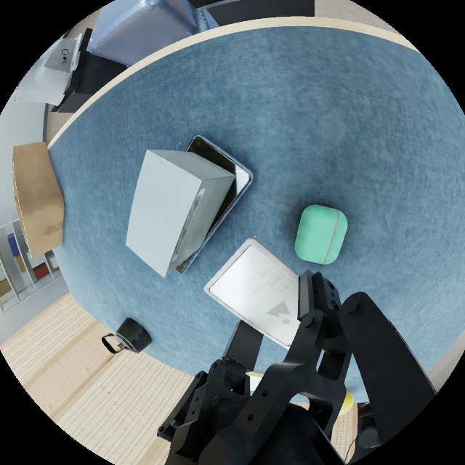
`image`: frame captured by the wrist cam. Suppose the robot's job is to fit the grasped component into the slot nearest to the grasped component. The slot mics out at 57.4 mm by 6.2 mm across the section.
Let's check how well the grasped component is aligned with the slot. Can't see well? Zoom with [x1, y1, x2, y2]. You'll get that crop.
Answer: [100, 120, 380, 400]
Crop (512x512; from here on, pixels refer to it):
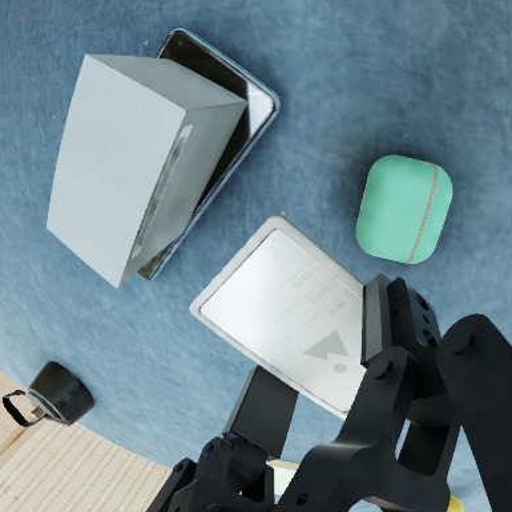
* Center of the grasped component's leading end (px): (225, 266)
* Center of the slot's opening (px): (157, 199)
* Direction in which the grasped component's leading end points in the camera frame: [-0.77, -0.64, 0.02]
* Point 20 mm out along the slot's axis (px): (197, 227)
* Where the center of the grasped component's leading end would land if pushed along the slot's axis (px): (140, 206)
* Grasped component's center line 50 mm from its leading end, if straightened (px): (343, 341)
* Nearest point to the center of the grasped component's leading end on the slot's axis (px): (235, 253)

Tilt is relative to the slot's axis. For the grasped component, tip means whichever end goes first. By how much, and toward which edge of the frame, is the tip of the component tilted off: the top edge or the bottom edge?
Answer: 5° toward the top edge

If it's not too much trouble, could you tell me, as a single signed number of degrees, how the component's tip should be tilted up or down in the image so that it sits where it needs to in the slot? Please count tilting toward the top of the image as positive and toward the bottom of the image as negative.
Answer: -5°

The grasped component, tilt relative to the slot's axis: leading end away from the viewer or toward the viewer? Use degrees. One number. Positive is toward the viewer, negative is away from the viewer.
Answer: 6

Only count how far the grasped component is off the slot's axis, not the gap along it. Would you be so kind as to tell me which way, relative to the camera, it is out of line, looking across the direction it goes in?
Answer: Toward the camera

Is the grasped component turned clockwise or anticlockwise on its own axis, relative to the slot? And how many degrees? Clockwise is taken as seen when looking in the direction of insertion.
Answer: Clockwise, 1 deg
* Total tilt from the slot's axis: 8 deg
